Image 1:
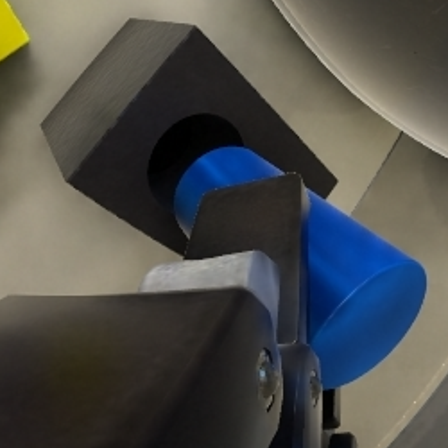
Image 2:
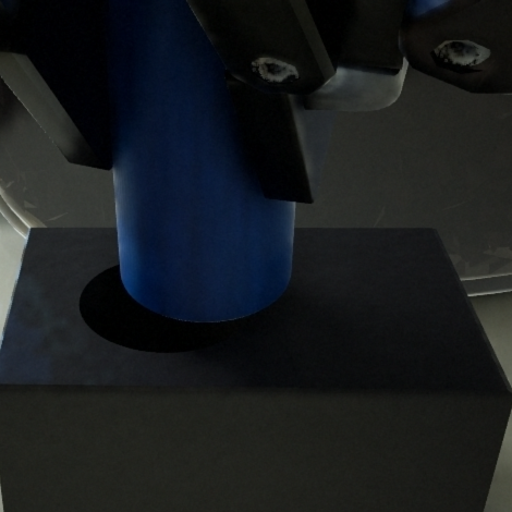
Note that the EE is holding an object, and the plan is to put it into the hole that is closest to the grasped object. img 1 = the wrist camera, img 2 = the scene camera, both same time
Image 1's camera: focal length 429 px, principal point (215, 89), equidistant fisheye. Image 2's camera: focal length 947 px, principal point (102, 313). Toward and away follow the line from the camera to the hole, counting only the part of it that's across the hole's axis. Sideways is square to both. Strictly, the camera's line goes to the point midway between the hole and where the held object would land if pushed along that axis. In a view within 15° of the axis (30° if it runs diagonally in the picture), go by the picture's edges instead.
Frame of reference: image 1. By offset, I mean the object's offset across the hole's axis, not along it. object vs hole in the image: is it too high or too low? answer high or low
low
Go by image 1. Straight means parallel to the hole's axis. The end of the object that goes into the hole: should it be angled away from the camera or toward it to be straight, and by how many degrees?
Toward the camera, 2°
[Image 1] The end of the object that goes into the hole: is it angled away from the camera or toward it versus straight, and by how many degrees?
Away from the camera, 2°
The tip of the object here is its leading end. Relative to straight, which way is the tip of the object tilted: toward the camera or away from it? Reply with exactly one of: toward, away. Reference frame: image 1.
away
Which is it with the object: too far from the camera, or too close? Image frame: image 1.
Too far from the camera, 6.8 mm.
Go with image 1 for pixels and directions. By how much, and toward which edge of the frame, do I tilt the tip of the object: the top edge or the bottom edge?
4° toward the bottom edge
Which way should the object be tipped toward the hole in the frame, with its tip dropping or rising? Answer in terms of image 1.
dropping
